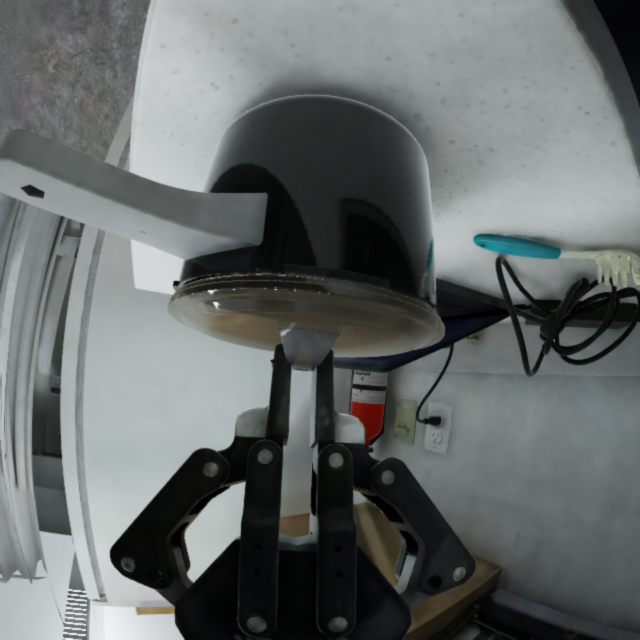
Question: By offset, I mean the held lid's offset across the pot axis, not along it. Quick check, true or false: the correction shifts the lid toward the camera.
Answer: False
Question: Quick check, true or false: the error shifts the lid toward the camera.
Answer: True
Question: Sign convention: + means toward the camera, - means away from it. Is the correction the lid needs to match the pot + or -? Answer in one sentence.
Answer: The correction is -.
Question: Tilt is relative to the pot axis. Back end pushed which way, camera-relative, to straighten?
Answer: Away from the camera.
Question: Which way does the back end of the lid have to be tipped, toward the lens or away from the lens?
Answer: Away from the lens
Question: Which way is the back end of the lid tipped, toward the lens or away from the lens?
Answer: Toward the lens
